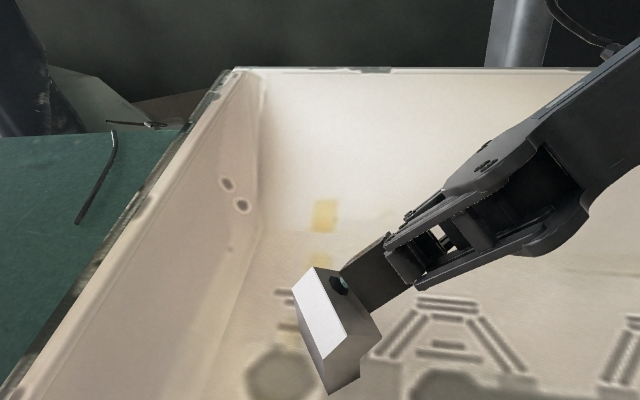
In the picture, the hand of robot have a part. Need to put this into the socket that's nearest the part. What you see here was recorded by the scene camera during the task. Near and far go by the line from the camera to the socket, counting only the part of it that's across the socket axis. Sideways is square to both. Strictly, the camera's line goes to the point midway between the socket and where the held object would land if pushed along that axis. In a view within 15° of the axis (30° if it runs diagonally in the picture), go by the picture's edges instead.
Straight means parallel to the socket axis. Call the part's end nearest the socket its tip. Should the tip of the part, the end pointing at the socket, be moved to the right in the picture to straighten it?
Yes

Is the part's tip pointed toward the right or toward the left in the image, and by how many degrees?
Toward the left, 15°

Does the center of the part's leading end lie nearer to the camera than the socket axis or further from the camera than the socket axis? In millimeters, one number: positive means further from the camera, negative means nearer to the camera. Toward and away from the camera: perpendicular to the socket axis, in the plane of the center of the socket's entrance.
-0.3

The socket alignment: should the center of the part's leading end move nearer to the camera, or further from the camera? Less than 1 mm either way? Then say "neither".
neither
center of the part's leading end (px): (342, 283)
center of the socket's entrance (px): (338, 285)
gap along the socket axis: 2.2 mm
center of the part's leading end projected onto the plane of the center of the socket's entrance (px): (339, 286)
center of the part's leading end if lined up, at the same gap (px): (342, 282)
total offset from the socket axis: 0.4 mm
